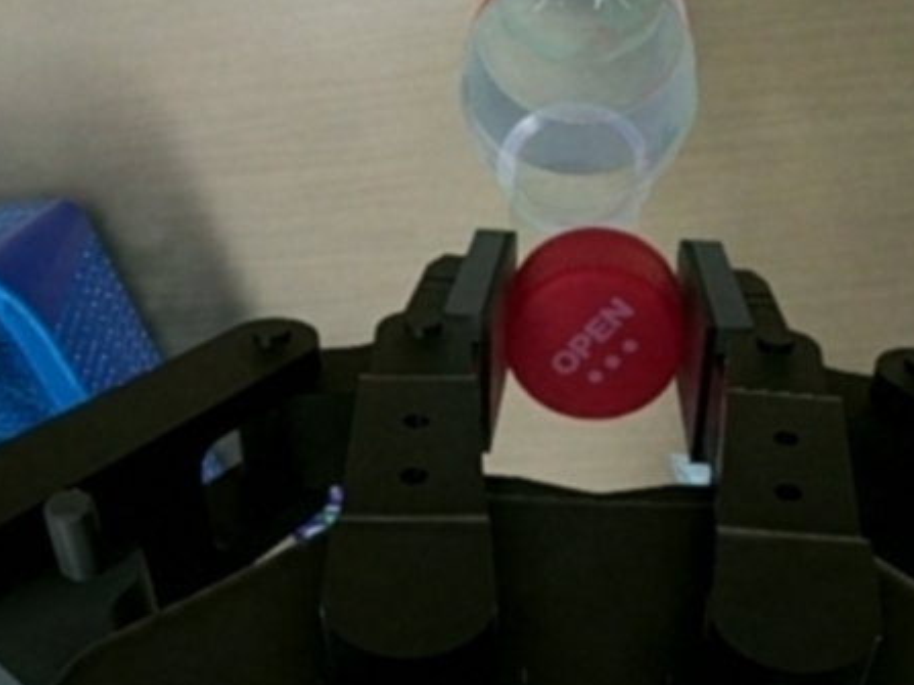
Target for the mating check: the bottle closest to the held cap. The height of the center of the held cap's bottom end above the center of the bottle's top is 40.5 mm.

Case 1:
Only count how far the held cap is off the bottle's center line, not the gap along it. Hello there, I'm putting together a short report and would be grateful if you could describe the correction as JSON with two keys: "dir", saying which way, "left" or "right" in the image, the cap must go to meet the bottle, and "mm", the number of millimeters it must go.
{"dir": "left", "mm": 4}
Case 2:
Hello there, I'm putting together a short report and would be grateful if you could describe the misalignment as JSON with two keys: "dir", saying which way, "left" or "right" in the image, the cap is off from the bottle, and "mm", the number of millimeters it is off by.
{"dir": "right", "mm": 4}
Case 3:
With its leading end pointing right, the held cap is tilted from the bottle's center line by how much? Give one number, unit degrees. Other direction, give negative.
0.7
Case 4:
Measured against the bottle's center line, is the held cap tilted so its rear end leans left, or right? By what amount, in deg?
0.7° left
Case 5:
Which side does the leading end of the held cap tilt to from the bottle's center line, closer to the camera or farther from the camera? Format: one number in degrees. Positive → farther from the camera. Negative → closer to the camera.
12.7
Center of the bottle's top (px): (575, 173)
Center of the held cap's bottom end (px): (595, 305)
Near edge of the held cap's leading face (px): (597, 226)
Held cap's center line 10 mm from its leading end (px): (594, 334)
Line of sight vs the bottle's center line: 32.5°
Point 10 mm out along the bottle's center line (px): (574, 201)
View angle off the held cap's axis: 28.0°
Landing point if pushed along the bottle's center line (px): (595, 175)
